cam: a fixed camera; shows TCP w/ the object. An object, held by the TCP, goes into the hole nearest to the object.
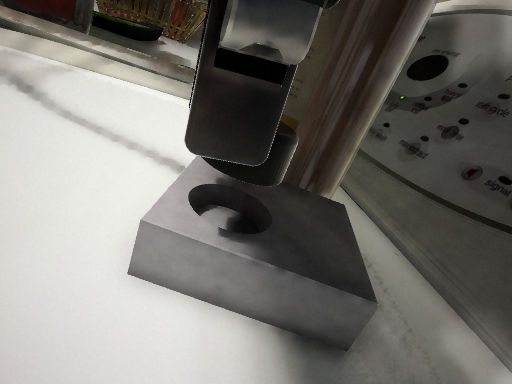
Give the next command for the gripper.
Shift the object 2.2 mm right. Then push it straight in.
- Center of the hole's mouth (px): (231, 206)
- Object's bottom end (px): (240, 162)
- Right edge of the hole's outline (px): (272, 221)
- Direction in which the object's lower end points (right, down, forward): [-0.38, 0.84, 0.40]
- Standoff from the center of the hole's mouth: 16.2 mm
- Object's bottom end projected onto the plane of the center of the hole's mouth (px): (225, 204)
